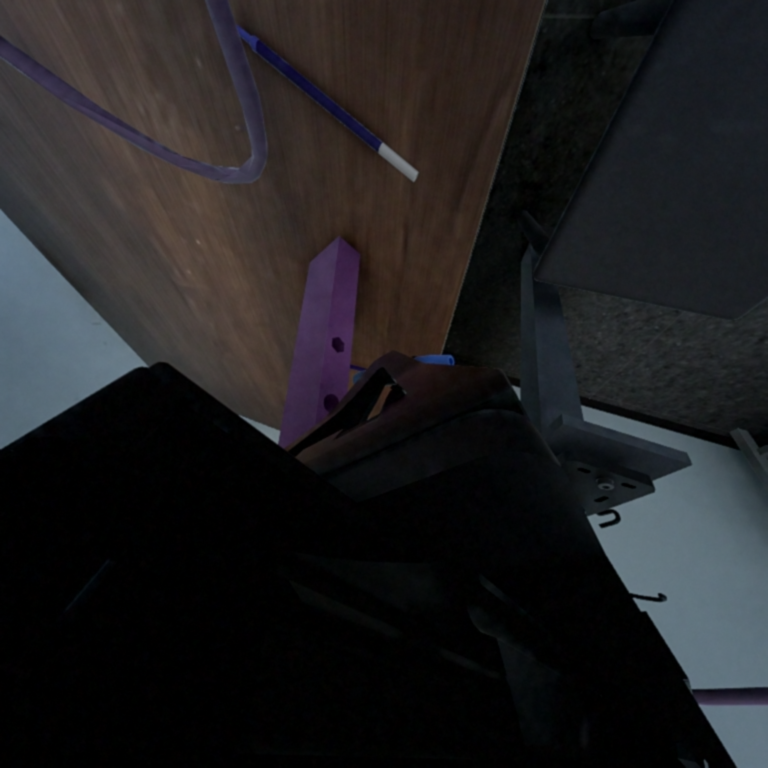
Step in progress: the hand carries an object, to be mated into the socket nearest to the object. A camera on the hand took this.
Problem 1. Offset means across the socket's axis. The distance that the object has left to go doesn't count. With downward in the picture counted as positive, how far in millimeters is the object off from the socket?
-8 mm
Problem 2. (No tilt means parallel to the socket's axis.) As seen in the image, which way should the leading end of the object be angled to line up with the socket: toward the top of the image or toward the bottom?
bottom
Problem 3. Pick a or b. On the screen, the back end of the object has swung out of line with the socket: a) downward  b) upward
a
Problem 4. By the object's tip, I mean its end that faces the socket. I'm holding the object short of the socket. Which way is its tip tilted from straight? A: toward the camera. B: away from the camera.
B
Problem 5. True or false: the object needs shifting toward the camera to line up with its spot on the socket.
False
